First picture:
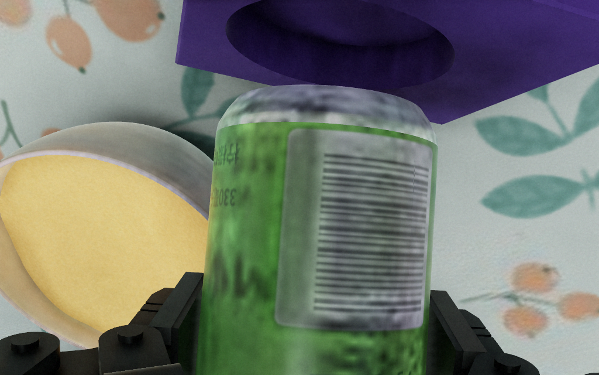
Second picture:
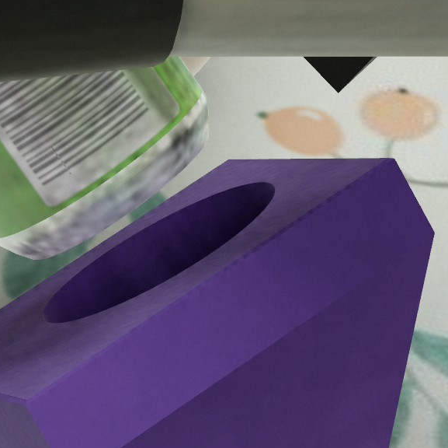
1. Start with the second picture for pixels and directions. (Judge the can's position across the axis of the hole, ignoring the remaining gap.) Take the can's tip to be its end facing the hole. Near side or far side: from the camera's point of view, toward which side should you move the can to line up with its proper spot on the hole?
Near side
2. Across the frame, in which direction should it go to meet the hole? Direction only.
right
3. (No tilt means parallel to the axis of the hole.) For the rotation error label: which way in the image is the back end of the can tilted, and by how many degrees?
Left, 5°
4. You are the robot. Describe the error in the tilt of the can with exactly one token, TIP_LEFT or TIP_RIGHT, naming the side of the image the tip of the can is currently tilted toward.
TIP_RIGHT
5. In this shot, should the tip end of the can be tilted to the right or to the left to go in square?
It should be tilted to the left.
